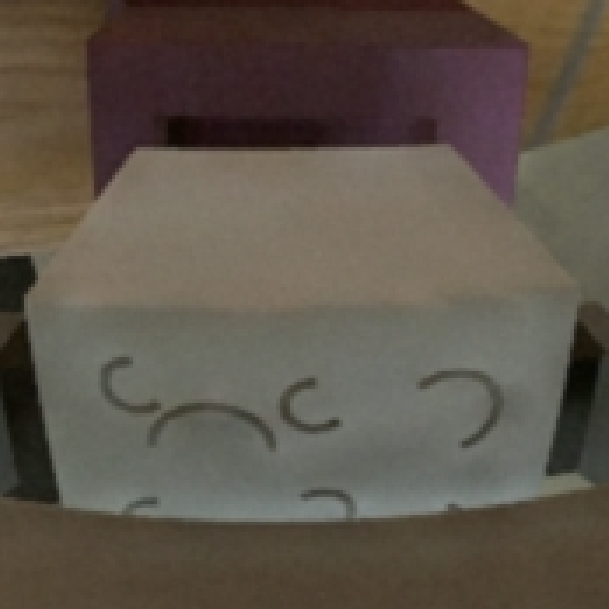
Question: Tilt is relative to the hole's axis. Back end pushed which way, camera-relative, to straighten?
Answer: Away from the camera.

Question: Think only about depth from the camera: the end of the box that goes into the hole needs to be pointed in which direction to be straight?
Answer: Toward the camera

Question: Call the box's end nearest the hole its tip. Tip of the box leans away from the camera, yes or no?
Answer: Yes

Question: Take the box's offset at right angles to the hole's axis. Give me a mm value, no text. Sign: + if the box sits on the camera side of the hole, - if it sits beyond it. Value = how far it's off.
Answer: 4
